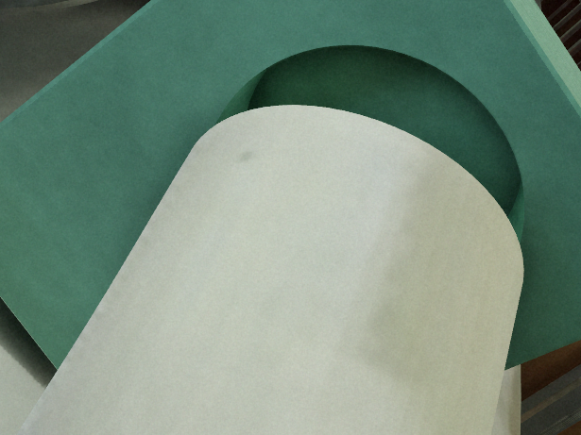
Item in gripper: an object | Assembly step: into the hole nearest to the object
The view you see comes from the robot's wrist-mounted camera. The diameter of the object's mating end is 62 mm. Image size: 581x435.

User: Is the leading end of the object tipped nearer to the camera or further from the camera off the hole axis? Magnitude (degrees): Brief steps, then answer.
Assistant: If it were straight, the object would be seen about 28° from end-on
It's seen about 53° from end-on
Its back end leans 53 - 28 = 25° further from the camera, so its leading end points nearer to the camera
Final answer: Nearer, 25°
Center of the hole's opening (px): (353,203)
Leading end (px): (342,237)
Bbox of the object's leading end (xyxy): [185, 103, 523, 343]
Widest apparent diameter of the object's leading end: 357 px
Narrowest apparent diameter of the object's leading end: 213 px
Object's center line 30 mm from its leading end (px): (283,381)
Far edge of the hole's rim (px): (298,325)
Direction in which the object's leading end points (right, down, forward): [0.39, -0.68, 0.62]
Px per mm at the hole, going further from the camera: 4.6
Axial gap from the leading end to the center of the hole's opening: 14.9 mm
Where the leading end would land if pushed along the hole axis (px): (357,205)
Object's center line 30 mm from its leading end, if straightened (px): (302,326)
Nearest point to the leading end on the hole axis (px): (338,236)
